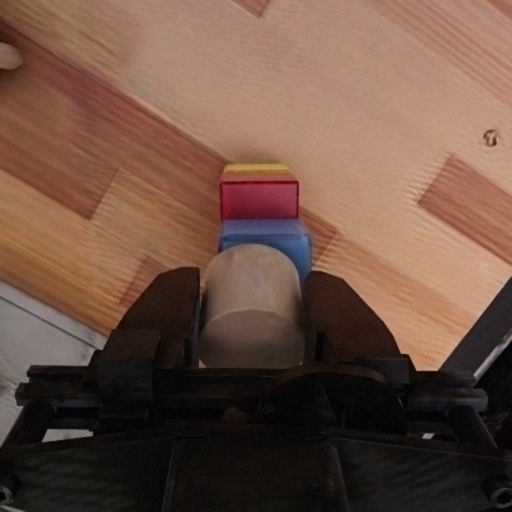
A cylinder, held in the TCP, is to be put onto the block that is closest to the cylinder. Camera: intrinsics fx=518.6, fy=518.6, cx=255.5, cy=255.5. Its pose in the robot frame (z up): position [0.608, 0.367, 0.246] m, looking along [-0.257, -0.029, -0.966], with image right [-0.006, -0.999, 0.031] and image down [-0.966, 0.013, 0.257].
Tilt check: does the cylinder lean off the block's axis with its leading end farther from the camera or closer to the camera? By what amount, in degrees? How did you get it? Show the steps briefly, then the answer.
If it were straight, the cylinder would be seen about 18° from end-on
It's seen about 39° from end-on
Its tail end leans 39 - 18 = 21° farther from the camera, so its leading end points closer to the camera
So: Closer, 21°
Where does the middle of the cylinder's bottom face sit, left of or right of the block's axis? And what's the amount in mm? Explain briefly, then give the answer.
Leading end at (251, 281), block at (265, 280)
Gap along the axis ≈ 6.1 mm
Pushed straight on, it lands at (251, 275)
Its miss has a component of 13.5 px left
Scale that way ≈ 3.1 px/mm
Offset = 13.5 / 3.1 = 4.4 mm
So: Left, 4.4 mm
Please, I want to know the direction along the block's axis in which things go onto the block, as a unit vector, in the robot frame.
[0.00, 0.00, -1.00]
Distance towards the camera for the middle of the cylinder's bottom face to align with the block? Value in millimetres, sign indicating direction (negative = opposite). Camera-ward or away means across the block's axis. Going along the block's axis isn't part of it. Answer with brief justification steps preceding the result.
Leading end at (251, 281), block at (265, 280)
Gap along the axis ≈ 6.1 mm
Pushed straight on, it lands at (251, 275)
Its miss has a component of 6.1 px closer to the camera
Scale that way ≈ 2.96 px/mm
Offset = 6.1 / 2.96 = 2.1 mm
So: -2.1
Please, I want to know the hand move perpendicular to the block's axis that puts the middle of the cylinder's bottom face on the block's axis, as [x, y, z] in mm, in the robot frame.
[-1.6, -4.5, 0.0]
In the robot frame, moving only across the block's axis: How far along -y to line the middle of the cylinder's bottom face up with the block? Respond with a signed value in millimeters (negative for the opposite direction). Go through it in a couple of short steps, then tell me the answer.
Move right ≈ 4.3 mm, along [0.11, -0.99, 0.00]
Move farther from the camera ≈ 2.0 mm, along [-0.99, -0.11, 0.00]
y: 4.3 × -0.99 + 2.0 × -0.11 = -4.5 mm
So: 4.5
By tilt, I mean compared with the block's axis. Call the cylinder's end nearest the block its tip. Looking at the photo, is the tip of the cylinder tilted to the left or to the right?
To the right.
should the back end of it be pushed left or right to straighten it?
right
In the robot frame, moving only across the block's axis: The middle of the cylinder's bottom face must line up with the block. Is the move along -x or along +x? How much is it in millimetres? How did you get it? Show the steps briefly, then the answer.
Move right ≈ 4.3 mm, along [0.11, -0.99, 0.00]
Move farther from the camera ≈ 2.0 mm, along [-0.99, -0.11, 0.00]
x: 4.3 × 0.11 + 2.0 × -0.99 = -1.5 mm
So: -x, 1.5 mm
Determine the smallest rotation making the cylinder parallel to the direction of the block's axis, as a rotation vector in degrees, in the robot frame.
[2, 21, 0]
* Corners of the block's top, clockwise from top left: (217, 236), (312, 235), (310, 321), (219, 322)
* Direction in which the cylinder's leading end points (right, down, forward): [-0.01, -0.59, 0.81]
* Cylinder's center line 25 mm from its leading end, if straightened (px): (253, 310)
